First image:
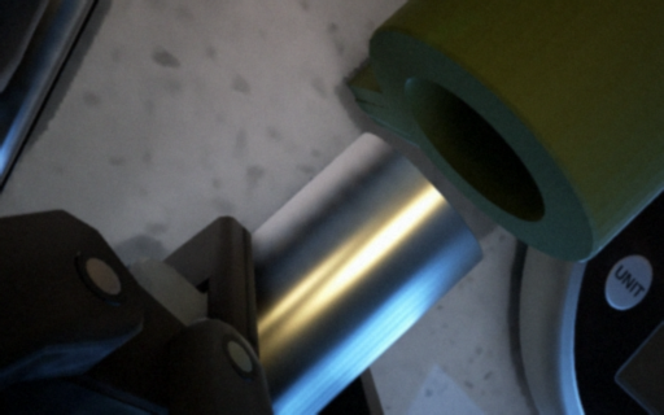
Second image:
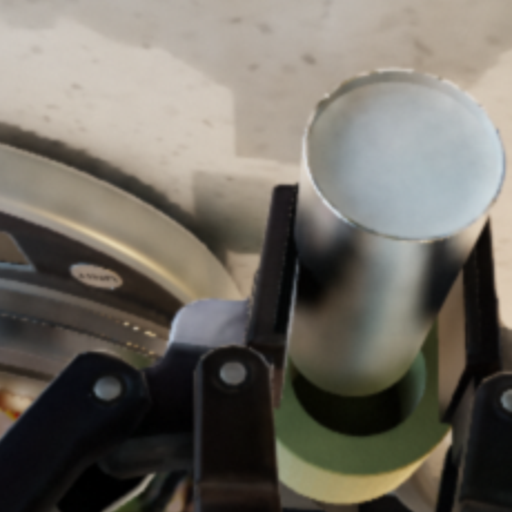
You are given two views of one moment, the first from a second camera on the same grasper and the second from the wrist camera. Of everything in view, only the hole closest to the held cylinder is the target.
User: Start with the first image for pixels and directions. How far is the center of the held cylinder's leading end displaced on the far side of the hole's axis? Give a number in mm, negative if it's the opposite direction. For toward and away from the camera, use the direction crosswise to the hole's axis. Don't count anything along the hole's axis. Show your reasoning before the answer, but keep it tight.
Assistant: The first image: leading end at [421, 196], hole at [470, 151]
The second image: leading end at [351, 332], hole at [358, 371]
Let g be the gap along the axis, d the offset away from the first image's camera, and s the offset downward in the first image
s ≈ -0.1 mm
In the first image it looks 11.8 mm out along the axis: 0.96 g + 0.29 d = 11.8
In the second image it looks -4.6 mm across the axis (right is positive): -0.7 d - 0.72 s = -4.6
Solving: g = 10.3 mm, d = 6.7 mm
Answer: 6.7

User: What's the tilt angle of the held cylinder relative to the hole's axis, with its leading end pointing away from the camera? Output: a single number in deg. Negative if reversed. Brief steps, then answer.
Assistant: If it were straight, the held cylinder would be seen about 79° from end-on
It's seen about 80° from end-on
Its tail end leans 80 - 79 = 1° further from the camera, so its leading end points nearer to the camera
Answer: -1
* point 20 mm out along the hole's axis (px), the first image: [385, 230]
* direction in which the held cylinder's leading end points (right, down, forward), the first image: [0.74, -0.67, 0.07]
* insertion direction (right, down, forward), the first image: [0.74, -0.67, 0.07]
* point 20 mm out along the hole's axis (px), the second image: [368, 344]
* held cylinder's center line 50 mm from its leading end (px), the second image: [380, 237]
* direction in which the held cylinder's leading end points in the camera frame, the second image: [-0.12, 0.60, 0.79]
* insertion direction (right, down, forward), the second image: [-0.12, 0.60, 0.79]
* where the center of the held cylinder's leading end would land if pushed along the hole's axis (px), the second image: [347, 347]
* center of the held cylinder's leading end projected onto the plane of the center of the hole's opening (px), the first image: [462, 158]
